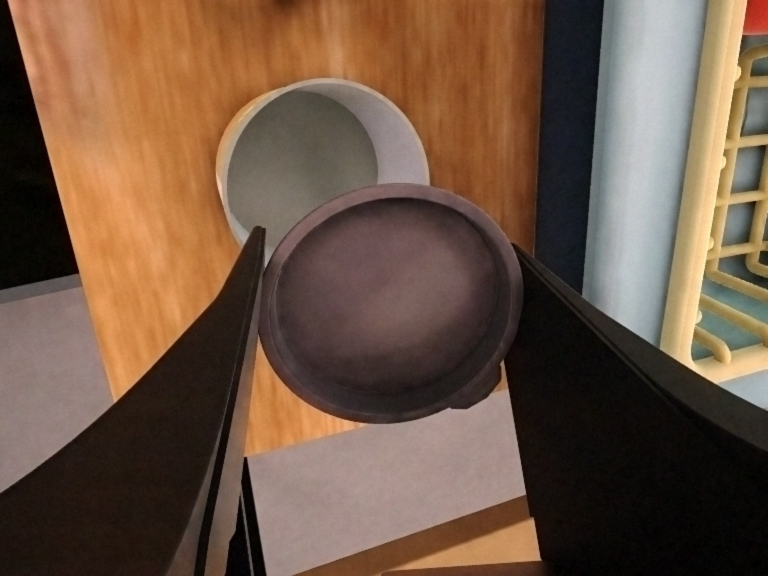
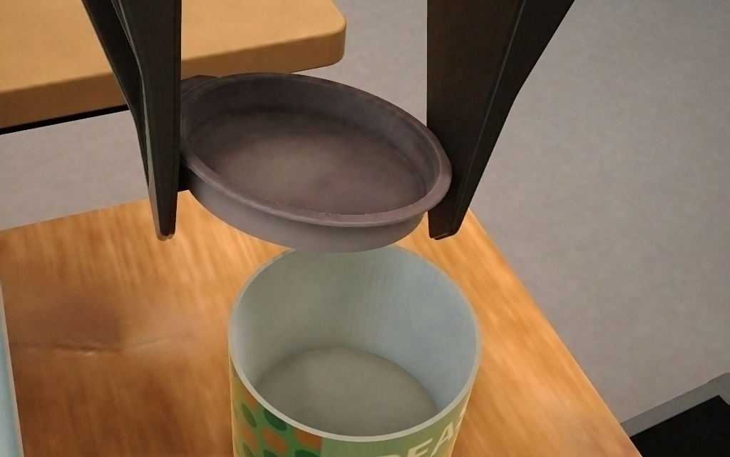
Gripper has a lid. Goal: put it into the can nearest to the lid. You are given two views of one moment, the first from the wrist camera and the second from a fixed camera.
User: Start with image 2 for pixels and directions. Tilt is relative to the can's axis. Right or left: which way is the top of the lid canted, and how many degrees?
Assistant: Right, 8 degrees
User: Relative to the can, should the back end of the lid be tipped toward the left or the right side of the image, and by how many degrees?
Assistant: Toward the left side, 8 degrees
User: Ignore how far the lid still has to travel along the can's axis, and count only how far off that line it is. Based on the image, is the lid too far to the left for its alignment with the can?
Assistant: Yes
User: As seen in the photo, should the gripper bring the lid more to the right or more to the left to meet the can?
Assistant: It should bring it more to the right.
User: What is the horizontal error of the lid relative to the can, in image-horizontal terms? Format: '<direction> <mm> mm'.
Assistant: left 14.6 mm
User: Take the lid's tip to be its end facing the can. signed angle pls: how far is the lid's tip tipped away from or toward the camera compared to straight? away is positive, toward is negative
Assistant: -11°
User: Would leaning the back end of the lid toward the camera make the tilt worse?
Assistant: No
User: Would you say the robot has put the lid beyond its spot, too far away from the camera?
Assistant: Yes
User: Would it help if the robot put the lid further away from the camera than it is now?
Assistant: No
